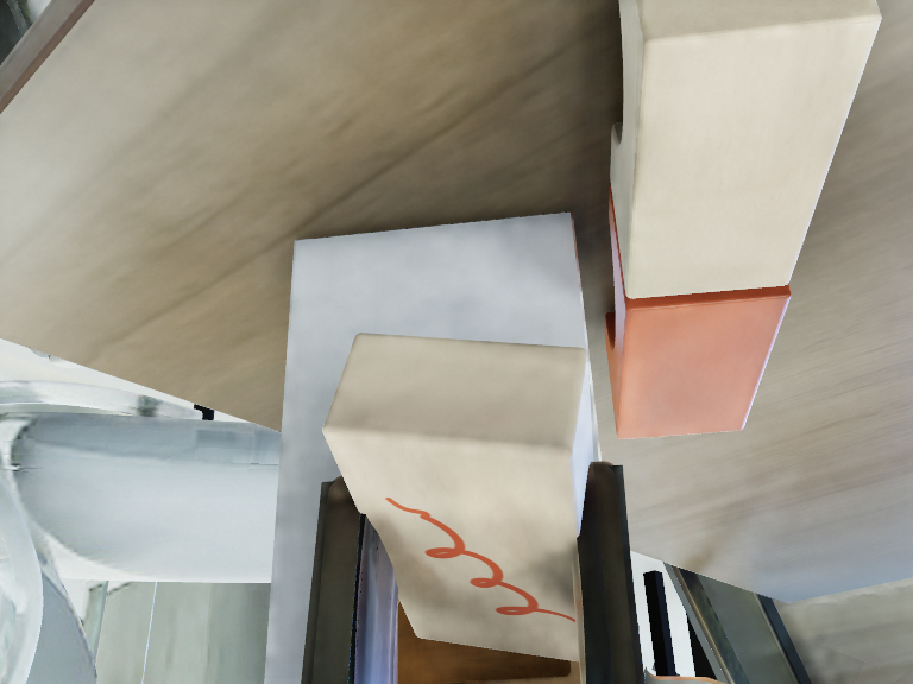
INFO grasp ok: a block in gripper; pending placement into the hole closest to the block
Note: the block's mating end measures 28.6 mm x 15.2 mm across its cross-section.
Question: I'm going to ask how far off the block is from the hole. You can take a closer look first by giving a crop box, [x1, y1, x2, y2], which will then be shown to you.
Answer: [230, 224, 690, 684]
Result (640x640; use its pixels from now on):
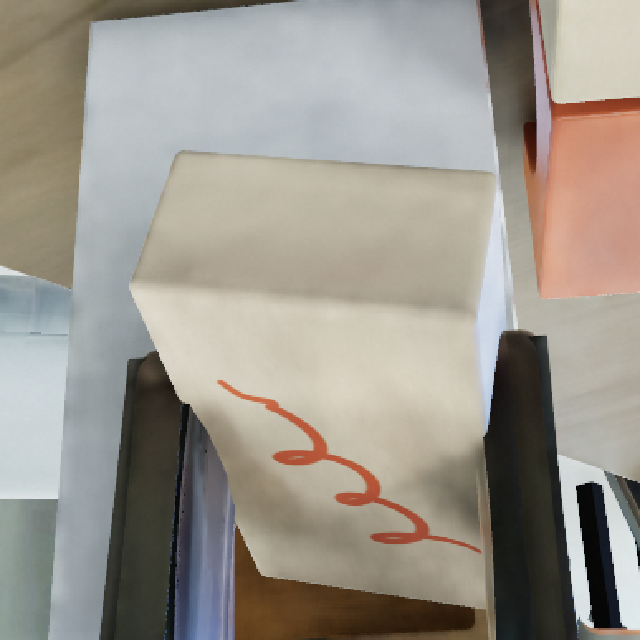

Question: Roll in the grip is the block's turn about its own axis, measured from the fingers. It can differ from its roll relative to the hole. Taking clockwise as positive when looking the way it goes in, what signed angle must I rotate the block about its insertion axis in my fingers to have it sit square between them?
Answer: -11°

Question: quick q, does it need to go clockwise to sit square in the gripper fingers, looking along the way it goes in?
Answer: no

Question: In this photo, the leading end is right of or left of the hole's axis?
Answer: Right

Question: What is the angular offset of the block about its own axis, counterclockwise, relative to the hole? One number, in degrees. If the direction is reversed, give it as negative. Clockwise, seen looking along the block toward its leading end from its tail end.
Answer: -12

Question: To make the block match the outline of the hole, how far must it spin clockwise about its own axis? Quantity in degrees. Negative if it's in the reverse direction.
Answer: -12

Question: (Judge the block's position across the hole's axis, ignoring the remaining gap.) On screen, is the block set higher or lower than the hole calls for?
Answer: higher

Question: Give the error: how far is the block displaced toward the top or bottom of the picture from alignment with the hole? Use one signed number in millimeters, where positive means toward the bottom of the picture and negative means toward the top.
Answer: -2.2 mm

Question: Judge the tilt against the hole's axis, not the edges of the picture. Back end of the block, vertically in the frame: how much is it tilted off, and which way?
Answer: 10°, up

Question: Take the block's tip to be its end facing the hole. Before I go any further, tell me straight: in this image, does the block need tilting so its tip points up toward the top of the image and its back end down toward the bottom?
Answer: Yes

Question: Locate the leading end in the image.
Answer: (388, 532)

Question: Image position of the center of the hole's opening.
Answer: (338, 559)

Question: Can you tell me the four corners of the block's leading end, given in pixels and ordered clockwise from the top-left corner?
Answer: (286, 459), (518, 488), (503, 614), (257, 577)

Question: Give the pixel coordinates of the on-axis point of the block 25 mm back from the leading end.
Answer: (363, 431)

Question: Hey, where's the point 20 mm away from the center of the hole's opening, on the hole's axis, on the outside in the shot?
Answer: (316, 516)

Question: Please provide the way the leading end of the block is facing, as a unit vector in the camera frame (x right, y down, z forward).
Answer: [0.15, 0.63, 0.76]

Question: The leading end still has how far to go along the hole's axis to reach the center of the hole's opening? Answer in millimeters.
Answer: Hard to tell when looking along the axis: roughly 0 to 17 mm. A look from the side would help.

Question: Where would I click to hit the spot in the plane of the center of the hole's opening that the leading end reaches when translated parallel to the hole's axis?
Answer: (390, 538)

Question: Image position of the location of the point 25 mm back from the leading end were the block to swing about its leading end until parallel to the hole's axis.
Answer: (368, 472)
